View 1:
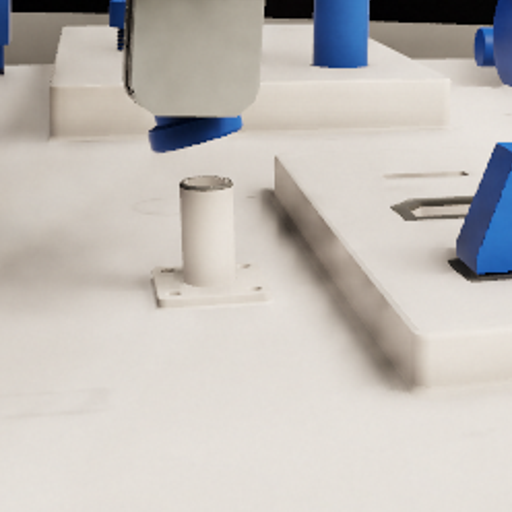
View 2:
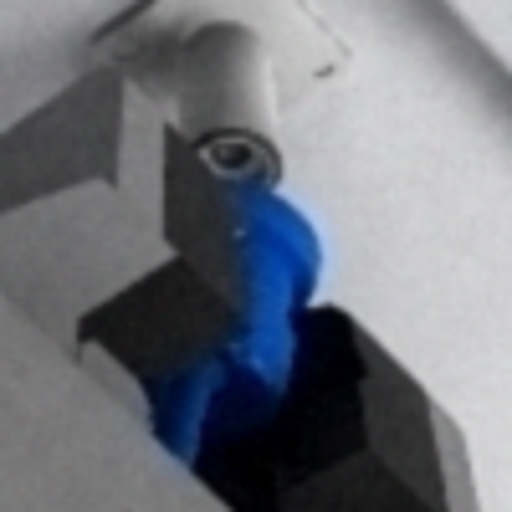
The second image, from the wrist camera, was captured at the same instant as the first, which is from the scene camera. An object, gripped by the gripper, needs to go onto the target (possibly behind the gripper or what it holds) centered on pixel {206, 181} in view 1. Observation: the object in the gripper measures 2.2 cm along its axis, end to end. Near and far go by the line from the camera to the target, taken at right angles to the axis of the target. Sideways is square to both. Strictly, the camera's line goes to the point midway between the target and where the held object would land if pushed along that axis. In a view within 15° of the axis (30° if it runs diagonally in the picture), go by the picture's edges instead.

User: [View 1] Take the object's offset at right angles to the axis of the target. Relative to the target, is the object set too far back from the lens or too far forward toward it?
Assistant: Too far forward toward the lens, 1.1 mm.

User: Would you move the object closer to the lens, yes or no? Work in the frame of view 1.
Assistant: No

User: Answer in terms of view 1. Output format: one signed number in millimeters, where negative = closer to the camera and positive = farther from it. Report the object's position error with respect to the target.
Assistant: -1.1

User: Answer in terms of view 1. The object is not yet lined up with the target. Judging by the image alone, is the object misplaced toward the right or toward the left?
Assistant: Toward the left

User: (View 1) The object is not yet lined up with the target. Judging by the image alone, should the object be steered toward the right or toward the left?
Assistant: Toward the right

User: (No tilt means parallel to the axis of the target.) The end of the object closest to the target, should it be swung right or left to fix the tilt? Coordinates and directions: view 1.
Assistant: It should be swung left.

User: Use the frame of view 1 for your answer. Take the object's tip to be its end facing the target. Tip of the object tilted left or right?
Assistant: Right
